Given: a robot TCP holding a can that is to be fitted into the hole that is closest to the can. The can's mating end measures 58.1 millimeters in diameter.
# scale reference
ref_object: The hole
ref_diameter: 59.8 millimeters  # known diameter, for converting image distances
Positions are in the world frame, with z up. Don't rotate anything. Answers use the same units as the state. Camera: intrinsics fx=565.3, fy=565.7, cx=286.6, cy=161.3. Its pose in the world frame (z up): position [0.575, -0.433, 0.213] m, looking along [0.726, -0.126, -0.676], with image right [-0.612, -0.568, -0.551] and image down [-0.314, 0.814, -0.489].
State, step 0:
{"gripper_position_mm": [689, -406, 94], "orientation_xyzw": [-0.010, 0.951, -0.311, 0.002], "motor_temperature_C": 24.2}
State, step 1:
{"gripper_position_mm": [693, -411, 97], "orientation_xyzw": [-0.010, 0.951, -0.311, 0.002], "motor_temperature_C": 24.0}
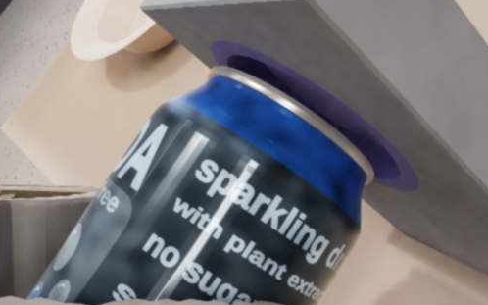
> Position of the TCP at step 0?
[689, -406, 94]
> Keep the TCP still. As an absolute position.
[693, -411, 97]
